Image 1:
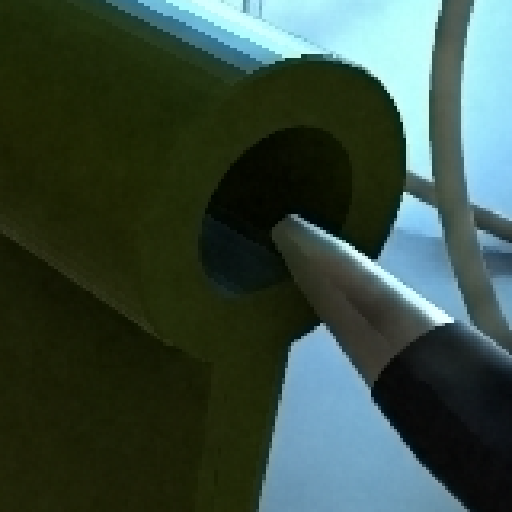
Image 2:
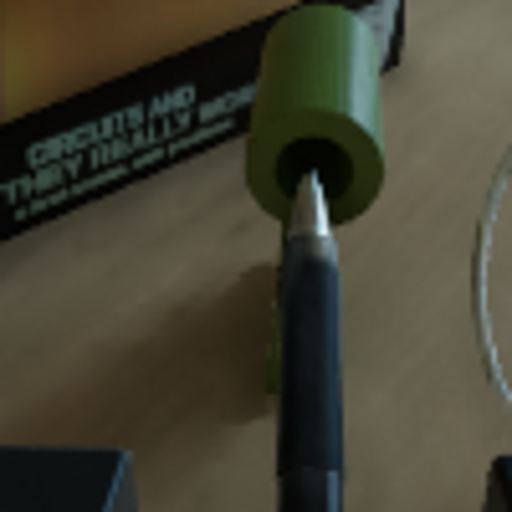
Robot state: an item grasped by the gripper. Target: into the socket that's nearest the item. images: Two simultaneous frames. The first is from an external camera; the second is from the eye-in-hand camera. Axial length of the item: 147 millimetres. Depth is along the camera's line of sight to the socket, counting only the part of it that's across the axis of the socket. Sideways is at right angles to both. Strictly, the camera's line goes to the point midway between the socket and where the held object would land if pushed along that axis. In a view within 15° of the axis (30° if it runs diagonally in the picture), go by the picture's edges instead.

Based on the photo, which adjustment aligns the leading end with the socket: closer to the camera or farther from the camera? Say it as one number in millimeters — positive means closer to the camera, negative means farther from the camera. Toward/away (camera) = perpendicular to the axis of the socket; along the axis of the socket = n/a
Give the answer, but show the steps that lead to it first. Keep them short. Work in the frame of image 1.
Image 1: leading end at (284,226), socket at (277,215)
Image 2: leading end at (310,176), socket at (313,171)
Let g be the gap along the axis, d the offset away from image 1's camera, and s the offset downward in image 1
s ≈ 0.5 mm
In image 1 it looks 1.0 mm out along the axis: 0.76 g + 0.66 d = 1.0
In image 2 it looks -0.7 mm across the axis (right is positive): 0.79 d - 0.61 s = -0.7
Solving: g = 1.8 mm, d = -0.5 mm
Answer: -0.5
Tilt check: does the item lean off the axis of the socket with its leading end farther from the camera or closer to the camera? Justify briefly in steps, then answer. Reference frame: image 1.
If it were straight, the item would be seen about 49° from end-on
It's seen about 64° from end-on
Its back end leans 64 - 49 = 15° farther from the camera, so its leading end points closer to the camera
Answer: Closer
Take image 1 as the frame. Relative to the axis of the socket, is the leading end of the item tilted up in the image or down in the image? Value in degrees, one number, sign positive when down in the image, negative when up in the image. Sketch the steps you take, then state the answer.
Leading end at (284,226)
20 mm back along its center line: (454,400)
If it were straight, that would be at (470,332)
The difference has a component of 68.1 px down in the image
At about 13.49 px/mm, that's 68.1 / 13.49 = 5.0 mm
Its back end leans asin(5.0 / 20) = 14° that way, so its leading end points up in the image
Answer: -14
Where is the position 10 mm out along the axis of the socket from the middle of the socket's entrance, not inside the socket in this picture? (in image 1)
(364,264)
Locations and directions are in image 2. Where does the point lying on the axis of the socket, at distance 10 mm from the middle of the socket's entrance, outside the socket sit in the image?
(312,200)
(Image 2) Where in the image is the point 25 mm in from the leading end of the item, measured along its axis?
(307,290)
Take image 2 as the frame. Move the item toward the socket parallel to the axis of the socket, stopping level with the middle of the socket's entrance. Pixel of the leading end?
(310,171)
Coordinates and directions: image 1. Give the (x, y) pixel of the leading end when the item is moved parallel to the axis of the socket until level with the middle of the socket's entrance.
(270,218)
